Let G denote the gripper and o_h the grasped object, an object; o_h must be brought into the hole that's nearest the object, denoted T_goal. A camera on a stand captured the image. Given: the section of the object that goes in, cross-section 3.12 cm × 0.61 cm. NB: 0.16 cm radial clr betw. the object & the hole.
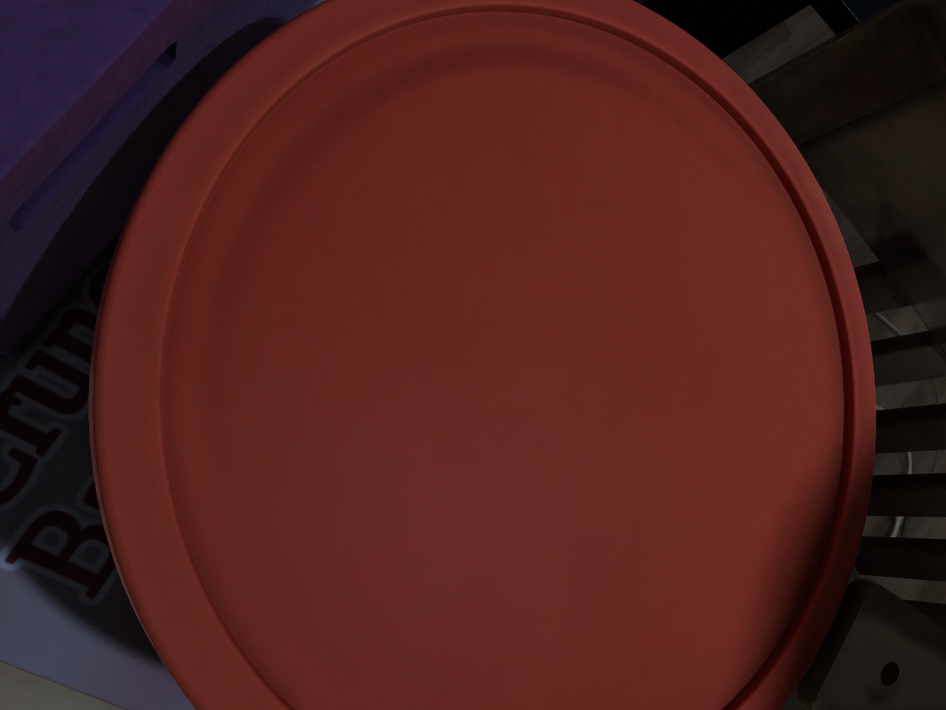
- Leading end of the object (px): x=831, y=640
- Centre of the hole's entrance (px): x=98, y=134
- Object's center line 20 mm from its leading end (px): x=889, y=672
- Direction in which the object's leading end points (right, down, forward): [-0.78, -0.52, -0.34]
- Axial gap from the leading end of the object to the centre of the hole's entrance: 167.8 mm
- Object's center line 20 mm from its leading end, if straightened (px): x=886, y=678
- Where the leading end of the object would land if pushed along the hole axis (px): x=97, y=136
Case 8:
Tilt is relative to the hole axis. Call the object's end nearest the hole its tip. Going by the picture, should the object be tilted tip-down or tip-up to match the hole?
tip-up
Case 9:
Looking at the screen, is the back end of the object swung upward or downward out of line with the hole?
upward
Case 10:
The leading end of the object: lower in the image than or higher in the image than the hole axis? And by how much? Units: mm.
Lower, 0.3 mm
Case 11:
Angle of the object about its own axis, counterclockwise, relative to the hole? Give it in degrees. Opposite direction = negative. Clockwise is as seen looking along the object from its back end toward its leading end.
+12
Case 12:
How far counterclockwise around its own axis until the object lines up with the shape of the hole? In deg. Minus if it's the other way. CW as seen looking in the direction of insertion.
-12
